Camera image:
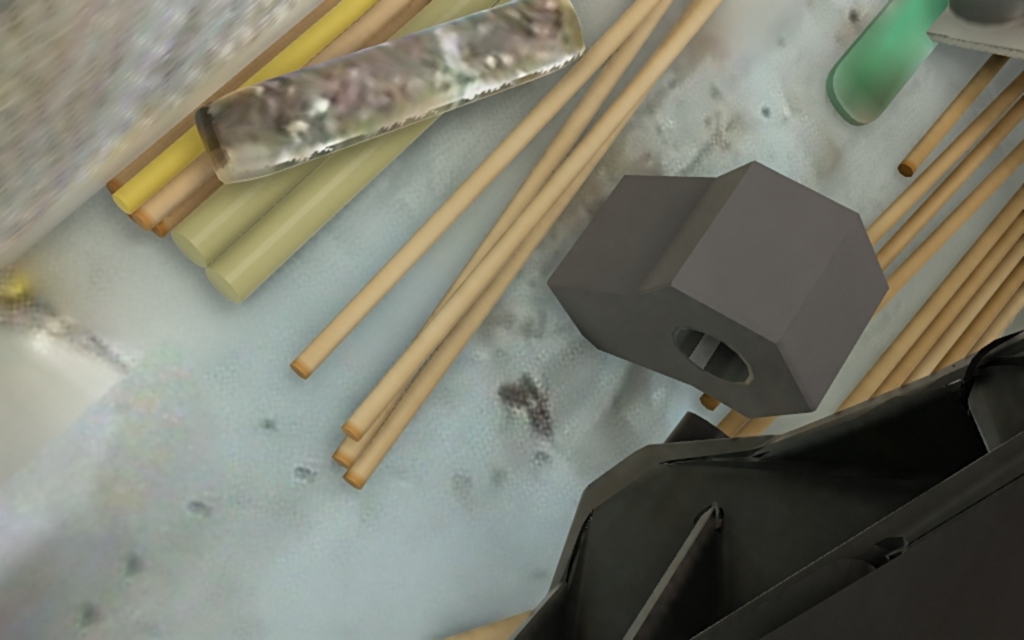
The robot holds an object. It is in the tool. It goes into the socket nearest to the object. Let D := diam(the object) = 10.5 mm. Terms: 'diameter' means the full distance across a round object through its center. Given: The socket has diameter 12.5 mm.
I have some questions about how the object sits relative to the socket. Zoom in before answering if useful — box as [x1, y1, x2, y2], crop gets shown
[560, 240, 920, 600]
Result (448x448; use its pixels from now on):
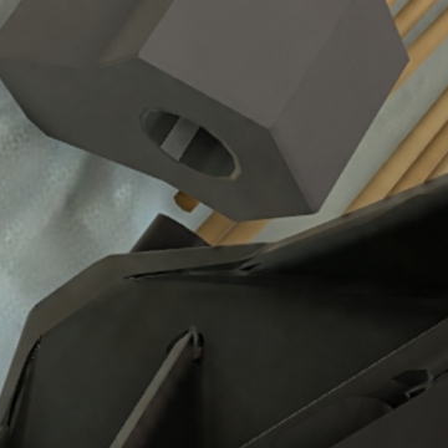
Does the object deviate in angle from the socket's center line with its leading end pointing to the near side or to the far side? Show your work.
If it were straight, the object would be seen about 70° from end-on
It's seen about 82° from end-on
Its back end leans 82 - 70 = 12° to the far side, so its leading end points to the near side
Final answer: Near side
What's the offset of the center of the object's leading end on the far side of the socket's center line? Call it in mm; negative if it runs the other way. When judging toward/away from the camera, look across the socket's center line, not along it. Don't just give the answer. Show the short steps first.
Leading end at (195, 242), socket at (189, 144)
Gap along the axis ≈ 13.2 mm
Pushed straight in, it lands at (254, 149)
Its miss has a component of 30.3 px to the near side
Scale that way ≈ 3.52 px/mm
Offset = 30.3 / 3.52 = 8.6 mm
Final answer: -8.6
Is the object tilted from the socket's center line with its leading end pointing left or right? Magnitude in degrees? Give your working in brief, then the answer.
Leading end at (195, 242)
10 mm back along its center line: (141, 315)
If it were straight, that would be at (149, 316)
The difference has a component of 7.5 px left
At about 9.4 px/mm, that's 7.5 / 9.4 = 0.8 mm
Its back end leans asin(0.8 / 10) = 5° that way, so its leading end points right
Final answer: Right, 5 deg
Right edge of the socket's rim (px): (234, 172)
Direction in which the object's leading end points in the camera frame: [0.62, -0.78, 0.12]
